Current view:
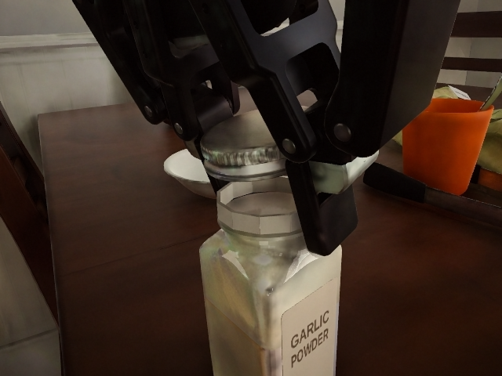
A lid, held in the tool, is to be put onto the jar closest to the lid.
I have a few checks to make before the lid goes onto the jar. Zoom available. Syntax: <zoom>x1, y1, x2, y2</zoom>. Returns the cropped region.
<zoom>130, 90, 320, 280</zoom>
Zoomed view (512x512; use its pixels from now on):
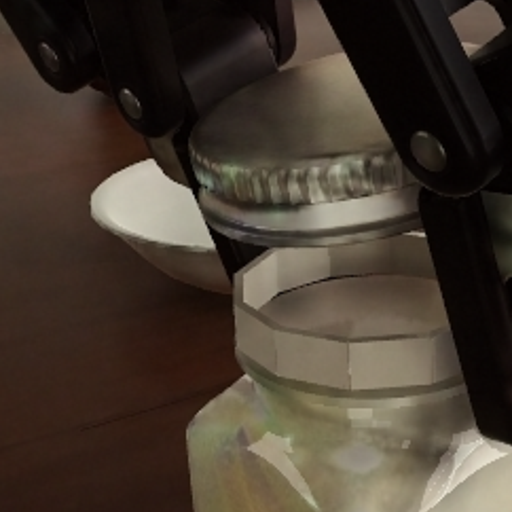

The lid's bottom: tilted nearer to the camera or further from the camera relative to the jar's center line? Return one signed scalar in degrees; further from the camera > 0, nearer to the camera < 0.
+5.8

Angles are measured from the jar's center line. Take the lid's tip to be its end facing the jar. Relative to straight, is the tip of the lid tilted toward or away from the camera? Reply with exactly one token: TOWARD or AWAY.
AWAY

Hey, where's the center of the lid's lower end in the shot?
[367, 168]

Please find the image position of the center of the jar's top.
[372, 278]

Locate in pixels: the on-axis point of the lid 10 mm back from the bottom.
[351, 96]

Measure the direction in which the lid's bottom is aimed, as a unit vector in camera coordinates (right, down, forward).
[0.21, 0.86, 0.46]

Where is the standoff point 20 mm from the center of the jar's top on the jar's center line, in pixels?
[367, 135]

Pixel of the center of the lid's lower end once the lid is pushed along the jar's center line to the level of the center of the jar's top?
[370, 278]

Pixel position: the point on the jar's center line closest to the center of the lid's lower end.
[368, 168]
